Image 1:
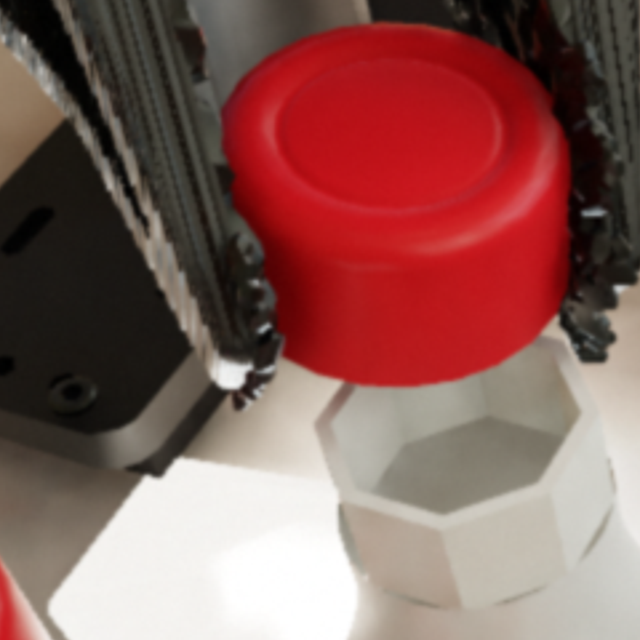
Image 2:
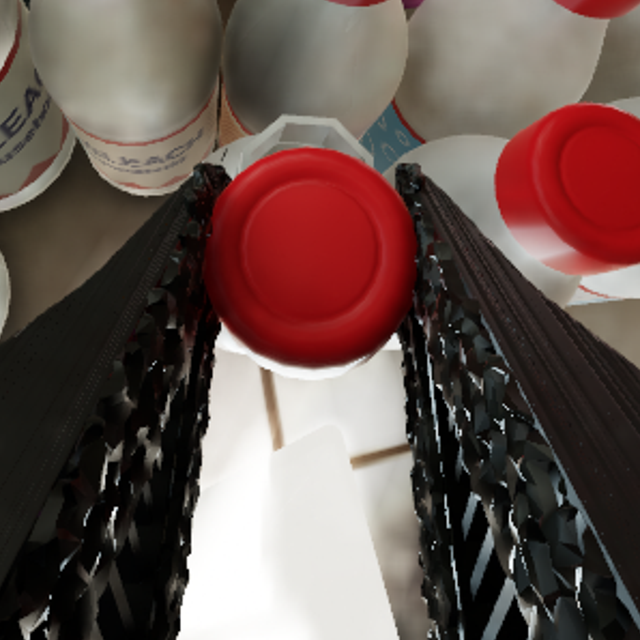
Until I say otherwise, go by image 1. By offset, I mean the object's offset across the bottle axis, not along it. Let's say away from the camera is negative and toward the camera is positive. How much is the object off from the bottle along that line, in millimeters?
-14.5 mm
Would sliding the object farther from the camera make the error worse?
Yes
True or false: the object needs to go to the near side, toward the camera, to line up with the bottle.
True
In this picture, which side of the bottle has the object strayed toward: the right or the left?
It has strayed toward the left.
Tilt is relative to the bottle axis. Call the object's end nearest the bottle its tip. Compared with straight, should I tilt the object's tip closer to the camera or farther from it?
Closer to the camera.
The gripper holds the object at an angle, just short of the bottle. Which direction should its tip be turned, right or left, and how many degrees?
Right, 9 degrees
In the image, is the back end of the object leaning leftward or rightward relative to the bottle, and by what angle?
Rightward, 9°
